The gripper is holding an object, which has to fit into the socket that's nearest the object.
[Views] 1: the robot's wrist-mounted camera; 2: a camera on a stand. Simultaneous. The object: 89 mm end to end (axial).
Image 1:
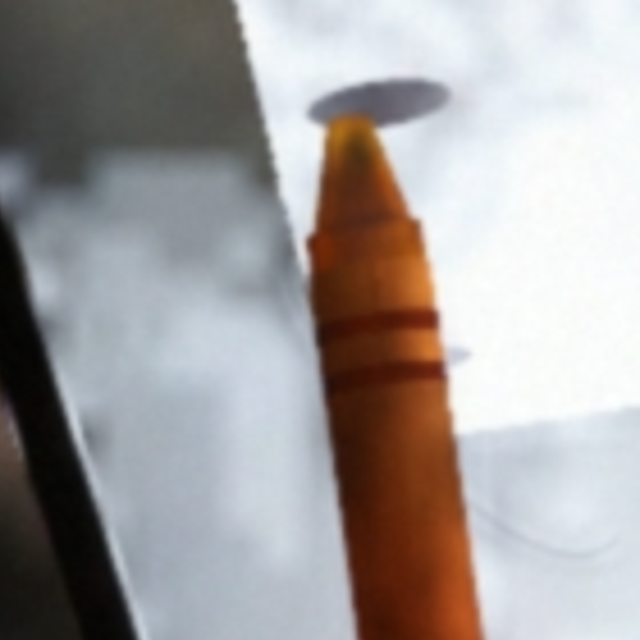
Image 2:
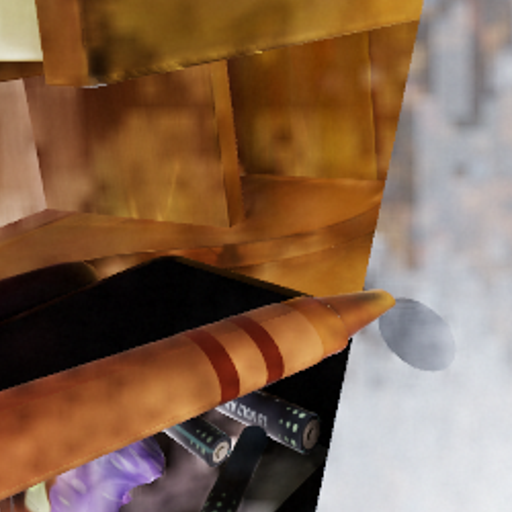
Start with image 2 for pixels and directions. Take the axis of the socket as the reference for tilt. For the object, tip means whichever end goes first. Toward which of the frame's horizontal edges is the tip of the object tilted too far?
Toward the top edge

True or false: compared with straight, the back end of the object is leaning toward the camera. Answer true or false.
false

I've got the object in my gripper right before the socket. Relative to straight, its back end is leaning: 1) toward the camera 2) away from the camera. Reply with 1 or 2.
2

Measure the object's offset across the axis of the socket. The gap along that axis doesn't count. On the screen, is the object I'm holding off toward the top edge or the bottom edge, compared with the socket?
top

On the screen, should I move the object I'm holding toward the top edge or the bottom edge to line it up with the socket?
bottom

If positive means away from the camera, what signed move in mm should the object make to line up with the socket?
-1.4 mm

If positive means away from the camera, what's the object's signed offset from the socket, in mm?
+1.4 mm

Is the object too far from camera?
Yes
